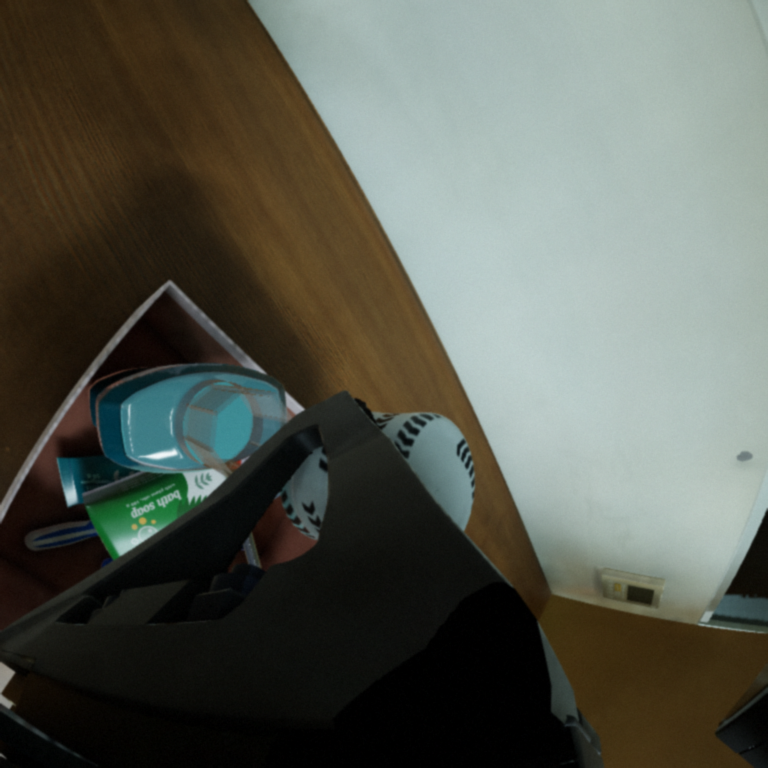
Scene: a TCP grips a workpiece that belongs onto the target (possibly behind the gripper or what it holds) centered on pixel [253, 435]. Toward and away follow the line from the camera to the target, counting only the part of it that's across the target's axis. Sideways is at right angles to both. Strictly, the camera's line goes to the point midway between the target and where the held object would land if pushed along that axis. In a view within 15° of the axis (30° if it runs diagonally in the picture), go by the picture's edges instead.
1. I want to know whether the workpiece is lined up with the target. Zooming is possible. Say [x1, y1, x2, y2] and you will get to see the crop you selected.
[150, 300, 480, 630]
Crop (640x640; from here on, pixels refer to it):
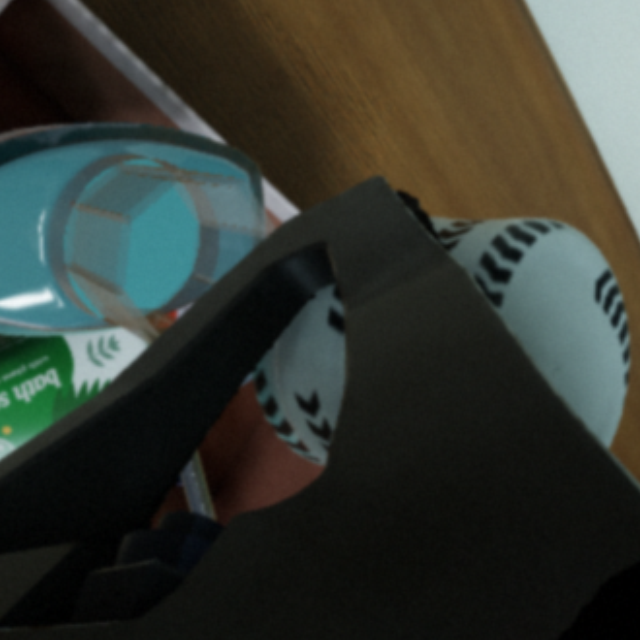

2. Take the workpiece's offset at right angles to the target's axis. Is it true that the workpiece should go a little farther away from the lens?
No

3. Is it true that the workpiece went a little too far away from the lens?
Yes

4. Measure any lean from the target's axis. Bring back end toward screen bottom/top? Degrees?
Toward screen bottom, 7°

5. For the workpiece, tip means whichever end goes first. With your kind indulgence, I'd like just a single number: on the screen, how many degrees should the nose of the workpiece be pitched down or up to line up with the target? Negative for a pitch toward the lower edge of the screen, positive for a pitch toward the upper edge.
+7°
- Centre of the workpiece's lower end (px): (350,346)
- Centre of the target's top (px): (200,263)
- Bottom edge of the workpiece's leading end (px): (324,464)
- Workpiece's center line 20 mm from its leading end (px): (459,359)
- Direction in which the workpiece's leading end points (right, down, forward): [-0.72, 0.10, 0.69]
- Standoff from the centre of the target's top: 16 mm
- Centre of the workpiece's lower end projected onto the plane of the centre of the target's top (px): (283,323)
